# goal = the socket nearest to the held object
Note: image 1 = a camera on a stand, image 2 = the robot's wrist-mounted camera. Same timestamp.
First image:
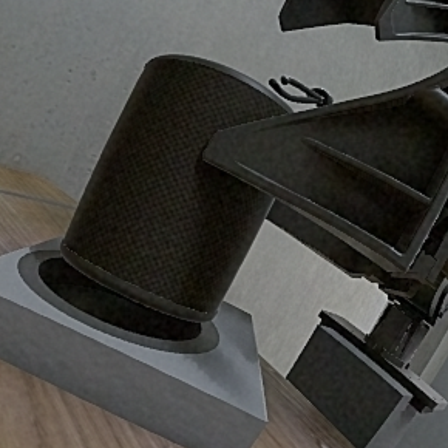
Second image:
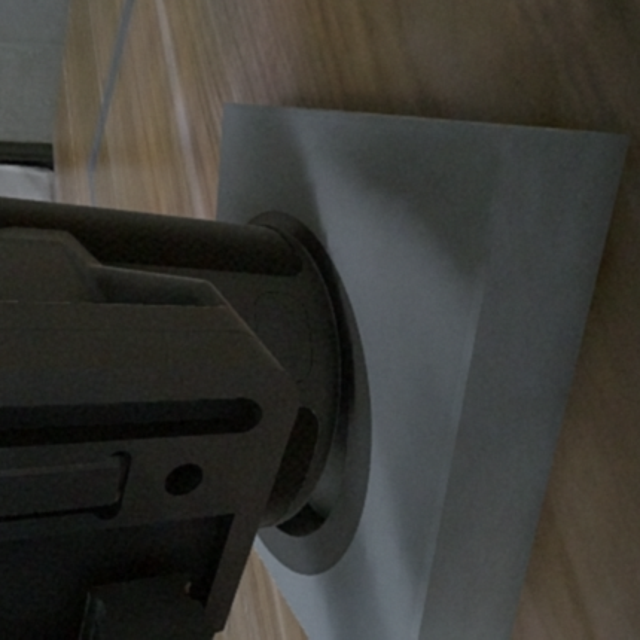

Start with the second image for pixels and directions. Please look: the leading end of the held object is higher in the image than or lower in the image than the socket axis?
Higher

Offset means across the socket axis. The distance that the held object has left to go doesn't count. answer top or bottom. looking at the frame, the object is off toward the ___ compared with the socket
top

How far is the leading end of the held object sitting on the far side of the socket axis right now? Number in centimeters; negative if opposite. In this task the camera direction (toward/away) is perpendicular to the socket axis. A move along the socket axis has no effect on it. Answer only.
-0.6

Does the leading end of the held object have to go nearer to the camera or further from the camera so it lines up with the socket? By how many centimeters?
0.6 cm further

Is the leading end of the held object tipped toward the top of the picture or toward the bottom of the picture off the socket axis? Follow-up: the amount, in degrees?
5.2° down

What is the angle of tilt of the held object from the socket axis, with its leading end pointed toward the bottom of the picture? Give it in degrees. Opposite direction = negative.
5.2

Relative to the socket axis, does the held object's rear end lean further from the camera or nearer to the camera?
Nearer

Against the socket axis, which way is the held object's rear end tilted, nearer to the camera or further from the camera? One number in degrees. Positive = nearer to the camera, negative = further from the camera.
4.3

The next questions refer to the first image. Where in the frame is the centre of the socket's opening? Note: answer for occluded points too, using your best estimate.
(122, 293)

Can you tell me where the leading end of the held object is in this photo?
(135, 284)

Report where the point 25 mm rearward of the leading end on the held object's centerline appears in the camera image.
(158, 237)

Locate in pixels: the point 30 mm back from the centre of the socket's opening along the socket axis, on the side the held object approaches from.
(146, 235)

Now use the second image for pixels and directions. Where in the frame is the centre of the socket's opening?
(271, 386)

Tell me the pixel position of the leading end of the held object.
(263, 371)

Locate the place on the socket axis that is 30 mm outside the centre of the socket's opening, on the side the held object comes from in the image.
(171, 396)

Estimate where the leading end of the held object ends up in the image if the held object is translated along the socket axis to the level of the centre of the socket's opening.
(279, 370)

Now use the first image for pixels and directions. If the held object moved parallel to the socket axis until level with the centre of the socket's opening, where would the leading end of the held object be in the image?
(132, 293)
